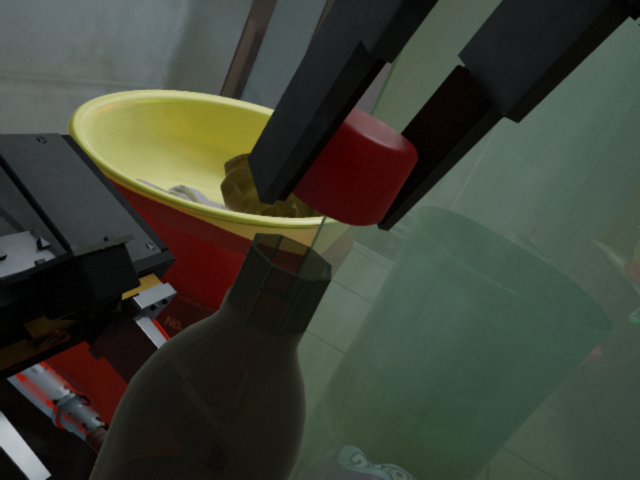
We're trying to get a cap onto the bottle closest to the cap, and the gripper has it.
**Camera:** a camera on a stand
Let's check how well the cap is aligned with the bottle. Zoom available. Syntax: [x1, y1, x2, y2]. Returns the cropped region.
[170, 70, 450, 350]
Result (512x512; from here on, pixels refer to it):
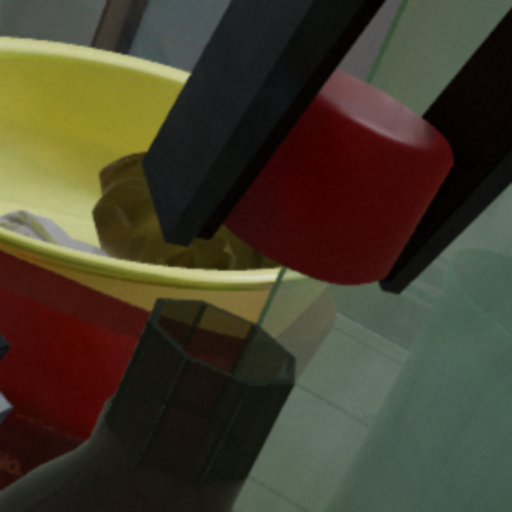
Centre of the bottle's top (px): [225, 339]
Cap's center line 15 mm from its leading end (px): [336, 146]
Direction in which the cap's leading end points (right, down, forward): [-0.44, 0.80, 0.40]
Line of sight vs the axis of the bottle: 67°
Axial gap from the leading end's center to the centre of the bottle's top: 19 mm
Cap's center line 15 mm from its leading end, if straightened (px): [333, 143]
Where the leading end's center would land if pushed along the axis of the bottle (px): [238, 340]
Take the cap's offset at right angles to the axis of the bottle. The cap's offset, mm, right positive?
2 mm
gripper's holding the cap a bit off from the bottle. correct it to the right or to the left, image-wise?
to the left
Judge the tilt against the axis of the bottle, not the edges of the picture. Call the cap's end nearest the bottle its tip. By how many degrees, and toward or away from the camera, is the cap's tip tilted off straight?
3 degrees, away from the camera.
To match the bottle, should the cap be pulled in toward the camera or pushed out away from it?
Pulled in
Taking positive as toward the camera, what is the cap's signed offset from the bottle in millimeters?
-2 mm
